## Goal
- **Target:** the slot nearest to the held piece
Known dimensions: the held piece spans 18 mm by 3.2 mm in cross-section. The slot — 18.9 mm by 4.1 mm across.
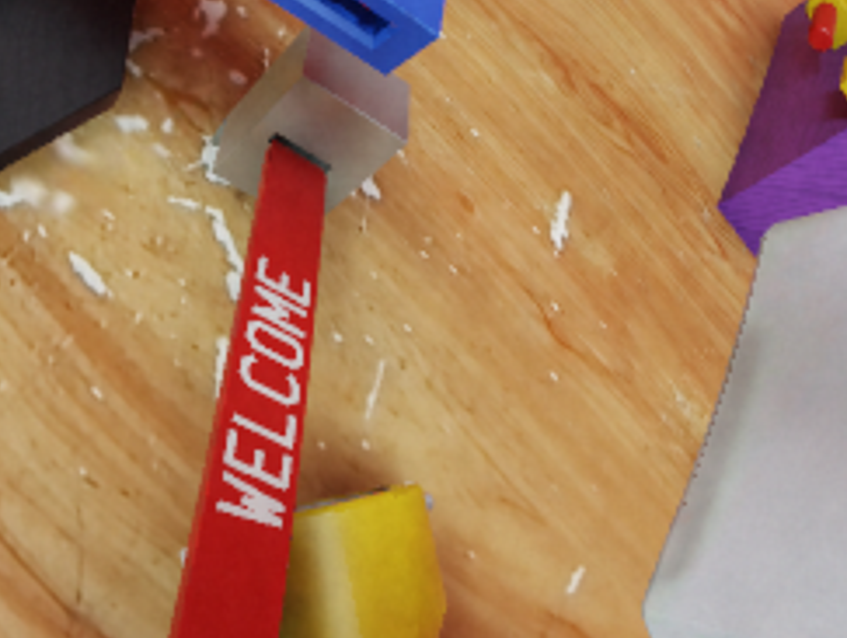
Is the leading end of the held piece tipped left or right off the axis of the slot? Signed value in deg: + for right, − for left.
-2
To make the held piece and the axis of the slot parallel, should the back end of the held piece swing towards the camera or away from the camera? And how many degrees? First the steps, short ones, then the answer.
If it were straight, the held piece would be seen about 42° from end-on
It's seen about 36° from end-on
Its back end leans 42 - 36 = 6° towards the camera, so its leading end points away from the camera
Answer: 6° away
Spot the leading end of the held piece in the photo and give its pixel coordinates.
(297, 155)
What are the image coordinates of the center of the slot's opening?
(300, 154)
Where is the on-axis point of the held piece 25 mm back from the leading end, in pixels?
(289, 215)
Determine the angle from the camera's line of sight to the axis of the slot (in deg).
42
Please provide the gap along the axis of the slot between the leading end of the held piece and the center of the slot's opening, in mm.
0.7
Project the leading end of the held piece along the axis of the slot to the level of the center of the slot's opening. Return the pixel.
(298, 154)
